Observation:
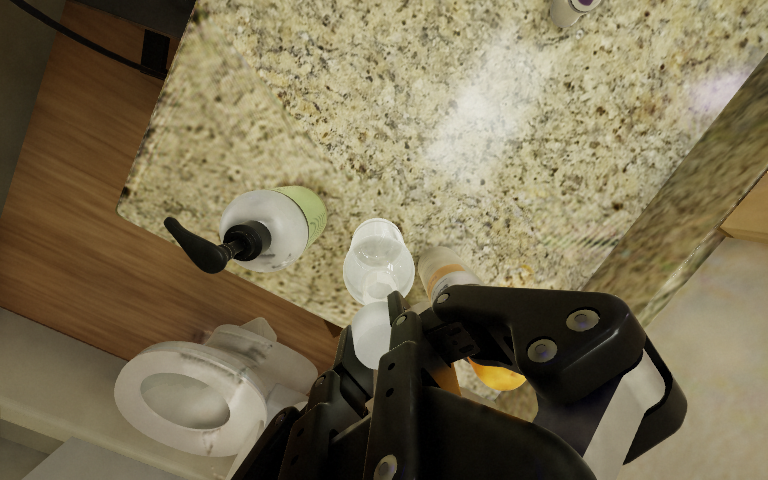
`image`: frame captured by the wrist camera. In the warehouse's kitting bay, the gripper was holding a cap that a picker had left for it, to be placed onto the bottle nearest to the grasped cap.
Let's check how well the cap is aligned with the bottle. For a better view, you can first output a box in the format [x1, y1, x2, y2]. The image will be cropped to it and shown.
[310, 230, 430, 350]
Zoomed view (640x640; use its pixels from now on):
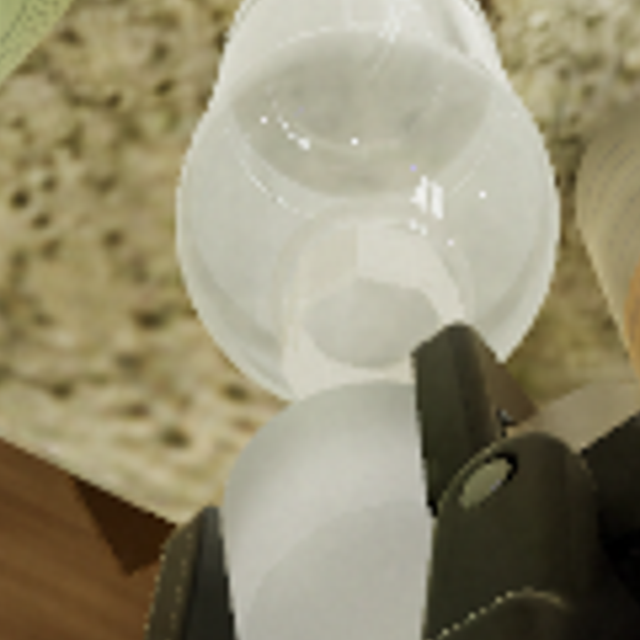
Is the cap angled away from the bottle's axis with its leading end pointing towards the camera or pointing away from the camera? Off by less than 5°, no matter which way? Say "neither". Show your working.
If it were straight, the cap would be seen about 30° from end-on
It's seen about 39° from end-on
Its rear end leans 39 - 30 = 9° away from the camera, so its leading end points towards the camera
Final answer: towards
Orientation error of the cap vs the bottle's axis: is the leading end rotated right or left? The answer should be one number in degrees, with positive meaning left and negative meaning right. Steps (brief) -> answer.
Leading end at (363, 500)
10 mm back along its center line: (380, 566)
If it were straight, that would be at (364, 556)
The difference has a component of 15.1 px right
At about 10.47 px/mm, that's 15.1 / 10.47 = 1.4 mm
Its rear end leans asin(1.4 / 10) = 8° that way, so its leading end points left
Final answer: 8
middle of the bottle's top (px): (375, 354)
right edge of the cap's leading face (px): (501, 481)
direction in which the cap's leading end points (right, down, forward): [-0.18, -0.35, 0.92]
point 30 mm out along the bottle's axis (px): (381, 477)
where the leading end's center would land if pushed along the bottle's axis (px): (359, 358)
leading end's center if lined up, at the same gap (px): (382, 496)
